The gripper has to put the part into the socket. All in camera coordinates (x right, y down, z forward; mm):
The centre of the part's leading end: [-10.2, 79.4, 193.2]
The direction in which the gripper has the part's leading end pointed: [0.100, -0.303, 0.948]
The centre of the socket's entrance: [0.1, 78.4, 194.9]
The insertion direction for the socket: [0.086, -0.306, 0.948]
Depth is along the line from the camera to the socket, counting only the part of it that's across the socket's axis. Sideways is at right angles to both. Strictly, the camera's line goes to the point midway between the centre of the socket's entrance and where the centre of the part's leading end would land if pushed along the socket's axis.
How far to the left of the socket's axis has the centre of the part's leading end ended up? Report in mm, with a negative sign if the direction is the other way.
9.9
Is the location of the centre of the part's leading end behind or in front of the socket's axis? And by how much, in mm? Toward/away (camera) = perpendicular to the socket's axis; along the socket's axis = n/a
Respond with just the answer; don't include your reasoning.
1.8 mm behind
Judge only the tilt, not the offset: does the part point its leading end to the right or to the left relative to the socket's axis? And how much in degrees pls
1° right
